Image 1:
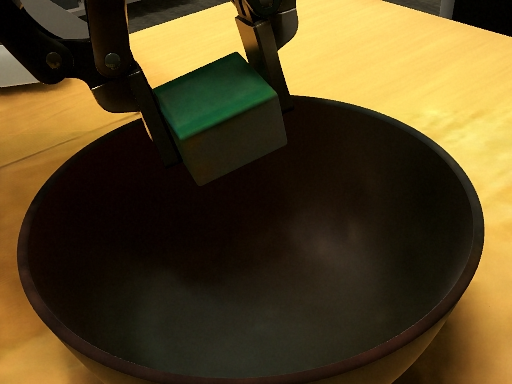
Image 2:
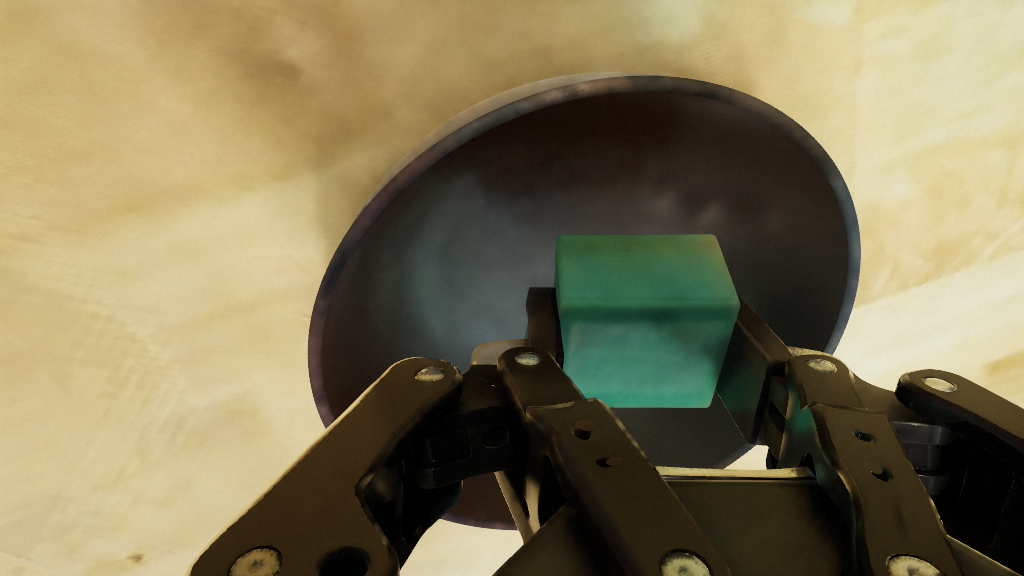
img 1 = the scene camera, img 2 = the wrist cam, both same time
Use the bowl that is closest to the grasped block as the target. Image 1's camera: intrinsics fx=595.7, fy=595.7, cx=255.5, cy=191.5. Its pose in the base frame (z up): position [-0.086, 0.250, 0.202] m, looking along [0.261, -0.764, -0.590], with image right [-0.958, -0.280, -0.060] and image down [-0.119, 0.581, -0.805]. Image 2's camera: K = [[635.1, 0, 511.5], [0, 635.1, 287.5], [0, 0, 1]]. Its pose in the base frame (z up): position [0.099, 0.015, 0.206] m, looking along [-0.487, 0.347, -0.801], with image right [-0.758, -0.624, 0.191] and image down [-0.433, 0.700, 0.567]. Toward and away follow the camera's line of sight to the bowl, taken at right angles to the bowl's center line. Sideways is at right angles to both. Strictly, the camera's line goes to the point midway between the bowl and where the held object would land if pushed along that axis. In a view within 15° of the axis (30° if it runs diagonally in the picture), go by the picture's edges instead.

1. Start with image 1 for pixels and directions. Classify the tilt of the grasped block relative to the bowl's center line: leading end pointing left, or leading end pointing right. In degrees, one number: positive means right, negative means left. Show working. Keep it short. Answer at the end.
Leading end at [225, 140]
20 mm back along its center line: [213, 103]
If it were straight, that would be at [221, 97]
The difference has a component of 7.9 px left
At about 2.58 px/mm, that's 7.9 / 2.58 = 3.1 mm
Its rear end leans asin(3.1 / 20) = 9° that way, so its leading end points right
=> 9
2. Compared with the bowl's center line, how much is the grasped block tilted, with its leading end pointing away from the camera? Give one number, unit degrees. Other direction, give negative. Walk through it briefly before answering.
Leading end at [225, 140]
20 mm back along its center line: [213, 103]
If it were straight, that would be at [221, 97]
The difference has a component of 4.0 px closer to the camera
At about 1.19 px/mm, that's 4.0 / 1.19 = 3.4 mm
Its rear end leans asin(3.4 / 20) = 10° that way, so its leading end points farther from the camera
=> 10
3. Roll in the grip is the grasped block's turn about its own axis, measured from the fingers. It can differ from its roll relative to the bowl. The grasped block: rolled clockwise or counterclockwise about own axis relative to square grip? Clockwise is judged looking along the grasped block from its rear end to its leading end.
counterclockwise
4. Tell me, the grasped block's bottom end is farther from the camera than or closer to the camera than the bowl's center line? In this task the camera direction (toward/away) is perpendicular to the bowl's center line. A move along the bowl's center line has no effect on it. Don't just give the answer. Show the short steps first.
Image 1: leading end at [225, 140], bowl at [248, 195]
Image 2: leading end at [627, 287], bowl at [599, 358]
Let g be the gap along the axis, d the offset away from image 1's camera, and s the offset to the right in image 1
s ≈ -6.7 mm
In image 1 it looks 23.3 mm out along the axis: 0.8 g + 0.59 d + 0.01 s = 23.3
In image 2 it looks -13.9 mm out along the axis: 0.71 g - 0.53 d + 0.46 s = -13.9
Solving: g = 7.1 mm, d = 30.0 mm
=> farther
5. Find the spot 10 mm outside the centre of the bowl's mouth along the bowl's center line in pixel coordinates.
[246, 174]
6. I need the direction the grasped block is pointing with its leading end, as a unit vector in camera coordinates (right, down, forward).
[0.20, 0.67, 0.72]
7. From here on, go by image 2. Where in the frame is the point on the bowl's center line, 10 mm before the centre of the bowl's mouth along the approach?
[609, 380]
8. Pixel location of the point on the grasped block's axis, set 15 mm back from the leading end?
[635, 327]
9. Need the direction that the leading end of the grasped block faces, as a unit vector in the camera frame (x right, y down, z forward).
[0.01, -0.67, 0.75]
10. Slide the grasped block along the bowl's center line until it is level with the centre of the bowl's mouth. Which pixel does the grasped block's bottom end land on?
[619, 273]
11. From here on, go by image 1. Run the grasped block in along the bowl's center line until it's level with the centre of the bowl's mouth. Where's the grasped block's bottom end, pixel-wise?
[227, 155]
